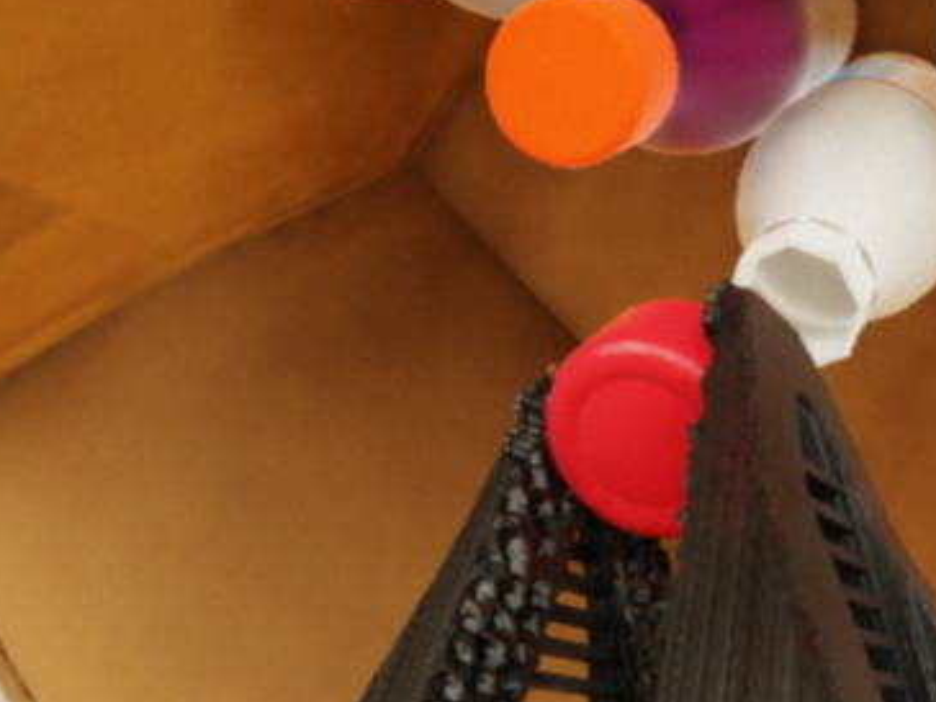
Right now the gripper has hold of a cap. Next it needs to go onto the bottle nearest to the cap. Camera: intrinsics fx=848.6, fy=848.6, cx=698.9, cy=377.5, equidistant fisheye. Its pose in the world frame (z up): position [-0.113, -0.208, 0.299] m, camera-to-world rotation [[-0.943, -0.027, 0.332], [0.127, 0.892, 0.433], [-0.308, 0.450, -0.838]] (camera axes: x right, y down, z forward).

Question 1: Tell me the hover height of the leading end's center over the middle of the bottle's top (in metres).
0.0301
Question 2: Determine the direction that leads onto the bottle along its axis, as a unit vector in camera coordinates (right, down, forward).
[0.31, -0.45, 0.84]
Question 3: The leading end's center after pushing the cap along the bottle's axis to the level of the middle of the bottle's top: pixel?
[740, 316]
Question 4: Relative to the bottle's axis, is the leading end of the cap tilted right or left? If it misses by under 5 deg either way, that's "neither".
neither
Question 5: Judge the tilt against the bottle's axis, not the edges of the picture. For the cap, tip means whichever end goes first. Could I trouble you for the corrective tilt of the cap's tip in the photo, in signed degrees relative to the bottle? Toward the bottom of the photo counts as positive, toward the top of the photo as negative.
-4.4°
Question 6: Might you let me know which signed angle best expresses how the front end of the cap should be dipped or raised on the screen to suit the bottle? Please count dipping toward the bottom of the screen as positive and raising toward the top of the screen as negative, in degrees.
-4.4°
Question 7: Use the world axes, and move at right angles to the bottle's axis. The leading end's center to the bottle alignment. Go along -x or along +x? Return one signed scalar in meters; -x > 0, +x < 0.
+0.0096
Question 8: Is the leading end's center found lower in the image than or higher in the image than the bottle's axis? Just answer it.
Lower
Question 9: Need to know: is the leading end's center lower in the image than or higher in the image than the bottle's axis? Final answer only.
Lower
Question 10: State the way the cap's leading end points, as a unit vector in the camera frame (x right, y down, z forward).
[0.34, -0.37, 0.86]
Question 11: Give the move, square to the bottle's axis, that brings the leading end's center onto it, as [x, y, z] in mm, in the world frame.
[-9.6, -1.7, 0.0]
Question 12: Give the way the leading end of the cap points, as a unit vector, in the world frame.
[-0.03, 0.08, -1.00]
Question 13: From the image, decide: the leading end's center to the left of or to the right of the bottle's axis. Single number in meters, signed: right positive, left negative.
-0.0093
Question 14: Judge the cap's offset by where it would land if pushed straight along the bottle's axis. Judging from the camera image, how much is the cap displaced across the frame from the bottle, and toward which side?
9.3 mm toward the left
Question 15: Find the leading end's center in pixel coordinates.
[682, 401]
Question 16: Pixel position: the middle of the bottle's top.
[795, 307]
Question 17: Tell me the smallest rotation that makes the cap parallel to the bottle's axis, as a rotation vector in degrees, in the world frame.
[-5, -2, 0]
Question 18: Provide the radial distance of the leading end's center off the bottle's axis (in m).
0.0097
